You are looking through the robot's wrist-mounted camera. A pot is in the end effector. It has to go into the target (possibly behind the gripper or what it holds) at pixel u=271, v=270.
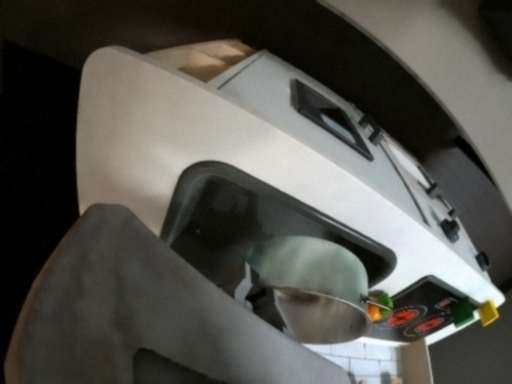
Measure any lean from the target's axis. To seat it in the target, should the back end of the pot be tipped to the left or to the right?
right

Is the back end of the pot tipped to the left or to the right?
left

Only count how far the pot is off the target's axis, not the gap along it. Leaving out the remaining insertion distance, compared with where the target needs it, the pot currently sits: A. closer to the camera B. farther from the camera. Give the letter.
A

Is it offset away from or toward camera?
Toward

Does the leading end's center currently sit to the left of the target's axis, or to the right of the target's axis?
right

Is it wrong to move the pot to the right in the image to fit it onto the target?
Yes

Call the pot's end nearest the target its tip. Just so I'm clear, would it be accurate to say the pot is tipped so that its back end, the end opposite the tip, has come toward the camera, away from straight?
No

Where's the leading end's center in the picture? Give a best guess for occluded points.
[305, 270]

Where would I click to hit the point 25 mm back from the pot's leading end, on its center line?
[300, 294]

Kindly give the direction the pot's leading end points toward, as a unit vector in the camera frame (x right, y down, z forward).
[0.28, -0.63, 0.73]

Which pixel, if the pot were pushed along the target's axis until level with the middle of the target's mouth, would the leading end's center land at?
[305, 254]

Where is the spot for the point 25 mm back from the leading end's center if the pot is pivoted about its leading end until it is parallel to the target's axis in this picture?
[305, 294]
